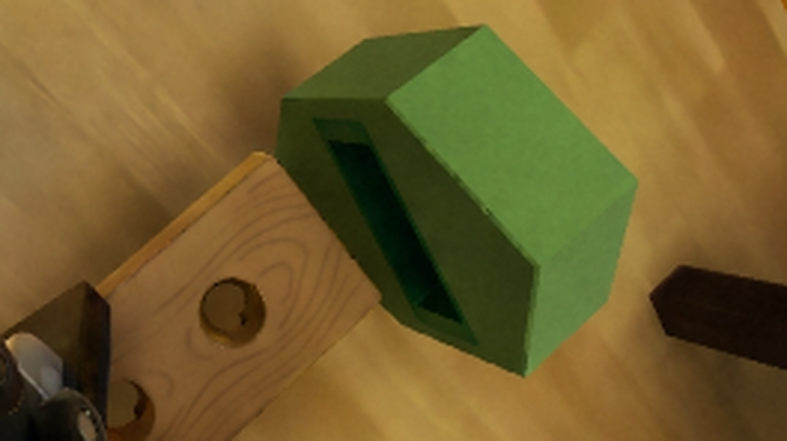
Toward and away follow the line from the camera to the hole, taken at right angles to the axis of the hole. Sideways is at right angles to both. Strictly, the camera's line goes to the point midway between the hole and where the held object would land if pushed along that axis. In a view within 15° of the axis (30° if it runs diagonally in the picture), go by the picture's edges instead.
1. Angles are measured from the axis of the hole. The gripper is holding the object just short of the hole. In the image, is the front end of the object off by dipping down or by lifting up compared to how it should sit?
up
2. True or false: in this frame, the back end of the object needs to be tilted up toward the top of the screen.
True
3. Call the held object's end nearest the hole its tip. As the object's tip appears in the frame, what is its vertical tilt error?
Tip tilted up
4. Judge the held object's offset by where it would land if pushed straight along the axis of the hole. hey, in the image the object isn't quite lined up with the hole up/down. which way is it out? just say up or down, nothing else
up
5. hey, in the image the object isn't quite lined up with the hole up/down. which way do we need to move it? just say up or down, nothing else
down
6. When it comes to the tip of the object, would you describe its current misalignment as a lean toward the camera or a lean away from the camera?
Toward
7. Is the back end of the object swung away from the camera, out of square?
Yes
